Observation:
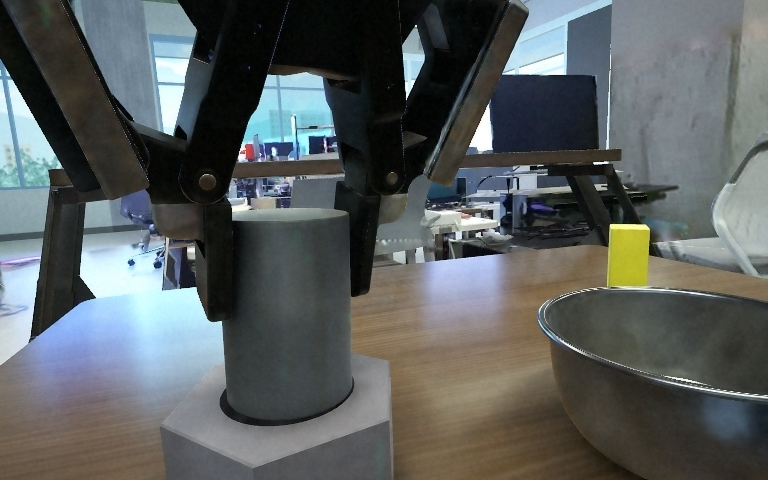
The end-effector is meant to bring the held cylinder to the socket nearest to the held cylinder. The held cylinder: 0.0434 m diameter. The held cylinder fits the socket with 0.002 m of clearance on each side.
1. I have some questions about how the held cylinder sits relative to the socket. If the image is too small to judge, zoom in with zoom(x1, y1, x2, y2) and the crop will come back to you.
zoom(110, 90, 500, 480)
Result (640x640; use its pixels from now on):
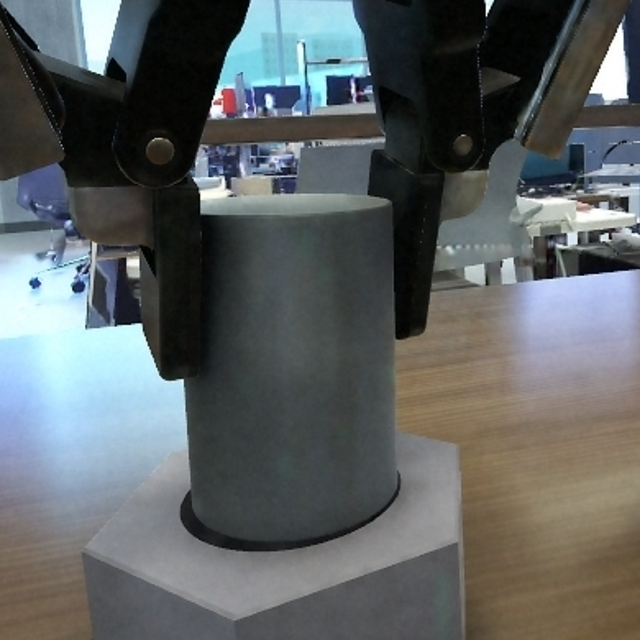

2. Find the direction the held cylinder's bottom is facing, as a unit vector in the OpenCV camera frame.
[0.01, 0.99, 0.16]

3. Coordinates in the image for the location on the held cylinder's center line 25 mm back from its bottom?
x=293, y=376

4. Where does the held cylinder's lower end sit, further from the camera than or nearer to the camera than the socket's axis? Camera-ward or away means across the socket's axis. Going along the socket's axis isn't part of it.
Nearer

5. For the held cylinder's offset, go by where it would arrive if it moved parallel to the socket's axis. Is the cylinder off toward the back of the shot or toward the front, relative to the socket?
Toward the front

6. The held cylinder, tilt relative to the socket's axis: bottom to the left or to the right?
Left

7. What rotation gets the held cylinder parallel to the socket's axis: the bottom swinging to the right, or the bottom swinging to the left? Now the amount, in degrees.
Right, 2°

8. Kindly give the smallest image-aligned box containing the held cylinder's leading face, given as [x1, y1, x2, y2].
[192, 443, 397, 543]

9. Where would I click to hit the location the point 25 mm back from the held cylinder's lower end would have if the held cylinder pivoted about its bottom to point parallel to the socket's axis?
x=289, y=376

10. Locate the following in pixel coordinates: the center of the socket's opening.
x=293, y=489

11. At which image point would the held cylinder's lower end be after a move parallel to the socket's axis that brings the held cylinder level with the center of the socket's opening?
x=298, y=494

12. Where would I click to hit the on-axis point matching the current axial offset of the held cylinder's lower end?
x=293, y=482

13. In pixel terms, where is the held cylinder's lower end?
x=297, y=486

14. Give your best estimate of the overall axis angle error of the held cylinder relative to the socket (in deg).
2°
